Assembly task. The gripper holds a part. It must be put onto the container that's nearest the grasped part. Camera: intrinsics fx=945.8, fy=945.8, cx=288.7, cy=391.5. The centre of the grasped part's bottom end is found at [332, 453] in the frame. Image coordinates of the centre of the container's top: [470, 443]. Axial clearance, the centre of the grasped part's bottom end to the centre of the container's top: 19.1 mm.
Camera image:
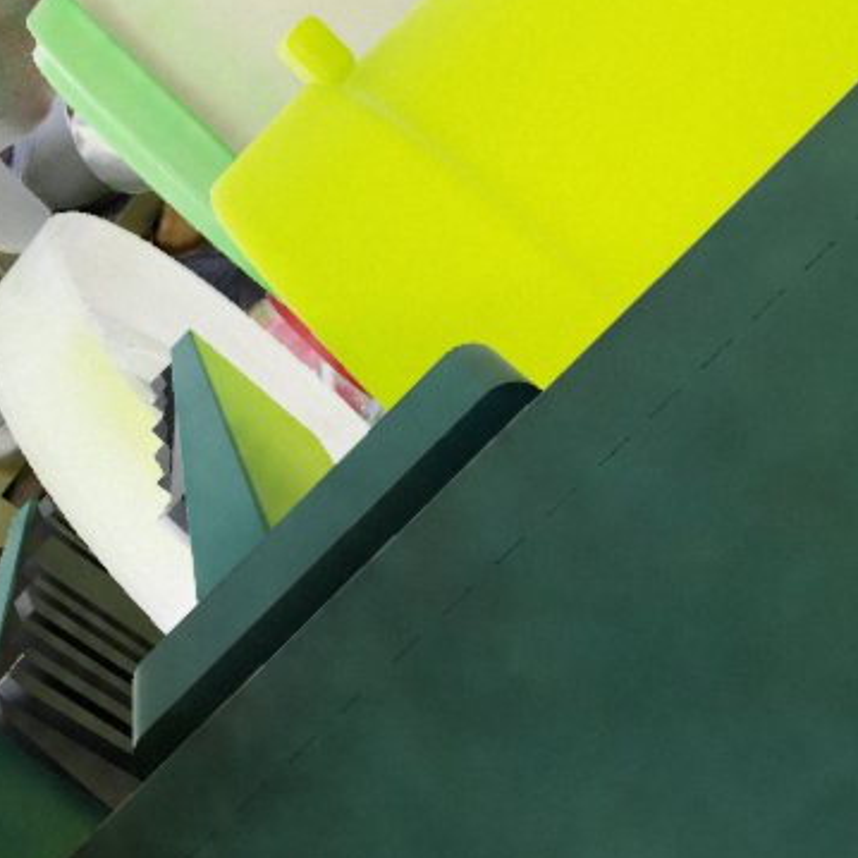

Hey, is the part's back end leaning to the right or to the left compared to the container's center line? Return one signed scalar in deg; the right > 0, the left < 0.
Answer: -0.5
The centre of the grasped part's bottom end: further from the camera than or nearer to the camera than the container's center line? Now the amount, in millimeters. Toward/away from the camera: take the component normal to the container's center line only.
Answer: Unclear from this view: probably between 12.0 mm nearer and 9.0 mm further. A closer look or another angle would help.
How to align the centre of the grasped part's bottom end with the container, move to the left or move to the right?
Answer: Right
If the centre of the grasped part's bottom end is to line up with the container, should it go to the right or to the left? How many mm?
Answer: Right, 15.9 mm
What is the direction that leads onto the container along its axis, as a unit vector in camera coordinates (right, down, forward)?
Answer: [0.68, -0.71, -0.16]
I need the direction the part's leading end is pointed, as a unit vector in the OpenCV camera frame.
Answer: [0.69, -0.71, -0.17]
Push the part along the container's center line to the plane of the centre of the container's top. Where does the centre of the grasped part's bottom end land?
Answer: [406, 378]
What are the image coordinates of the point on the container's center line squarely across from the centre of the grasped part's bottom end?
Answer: [392, 520]
